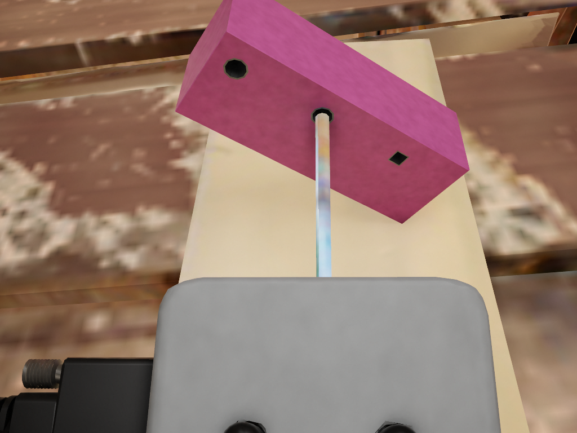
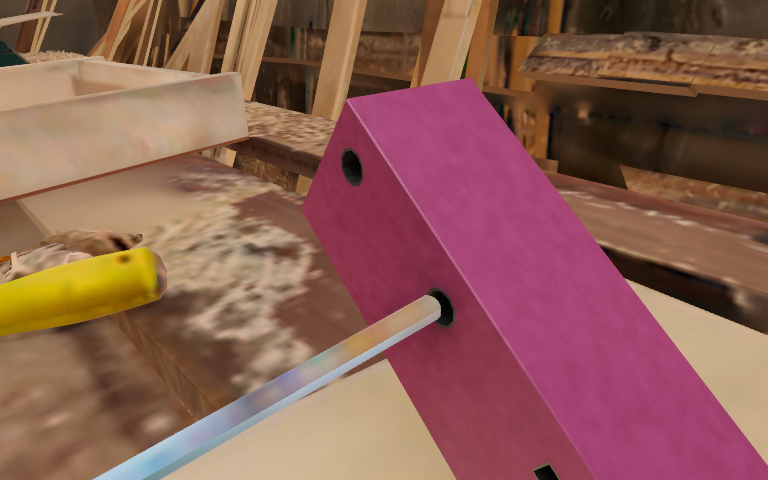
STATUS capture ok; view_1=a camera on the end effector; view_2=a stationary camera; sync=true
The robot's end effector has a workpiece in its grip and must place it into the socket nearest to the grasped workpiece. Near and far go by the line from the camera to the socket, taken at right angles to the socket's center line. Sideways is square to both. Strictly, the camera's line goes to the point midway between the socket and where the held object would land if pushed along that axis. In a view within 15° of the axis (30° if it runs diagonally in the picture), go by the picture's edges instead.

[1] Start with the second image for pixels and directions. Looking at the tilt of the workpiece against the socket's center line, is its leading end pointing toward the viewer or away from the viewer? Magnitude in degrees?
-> 4° toward

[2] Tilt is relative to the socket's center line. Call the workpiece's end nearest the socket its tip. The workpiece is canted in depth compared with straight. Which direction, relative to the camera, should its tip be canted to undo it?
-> Away from the camera

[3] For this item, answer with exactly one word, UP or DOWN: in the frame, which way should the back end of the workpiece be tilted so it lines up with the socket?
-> UP

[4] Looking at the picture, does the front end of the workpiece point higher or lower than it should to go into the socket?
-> higher

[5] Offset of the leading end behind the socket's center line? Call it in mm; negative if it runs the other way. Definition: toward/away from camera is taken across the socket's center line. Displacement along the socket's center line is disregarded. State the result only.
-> -1.0

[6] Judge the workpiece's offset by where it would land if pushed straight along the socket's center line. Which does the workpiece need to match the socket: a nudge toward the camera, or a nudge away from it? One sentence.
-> It needs a nudge away from the camera.

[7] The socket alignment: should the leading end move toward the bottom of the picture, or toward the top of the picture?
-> down

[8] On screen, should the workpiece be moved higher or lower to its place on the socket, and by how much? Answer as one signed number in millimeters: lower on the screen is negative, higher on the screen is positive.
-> -1.3 mm
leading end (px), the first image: (322, 115)
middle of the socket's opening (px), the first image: (322, 116)
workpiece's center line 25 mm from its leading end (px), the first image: (322, 156)
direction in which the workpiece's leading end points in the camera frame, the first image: [0.03, -0.81, 0.58]
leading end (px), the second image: (436, 304)
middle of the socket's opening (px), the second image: (440, 308)
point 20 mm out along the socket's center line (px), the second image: (376, 337)
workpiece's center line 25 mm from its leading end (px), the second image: (354, 350)
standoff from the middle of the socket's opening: 1.3 mm
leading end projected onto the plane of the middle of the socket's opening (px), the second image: (440, 302)
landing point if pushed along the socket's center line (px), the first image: (322, 113)

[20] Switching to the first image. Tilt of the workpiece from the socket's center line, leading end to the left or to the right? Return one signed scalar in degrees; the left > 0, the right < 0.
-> 0
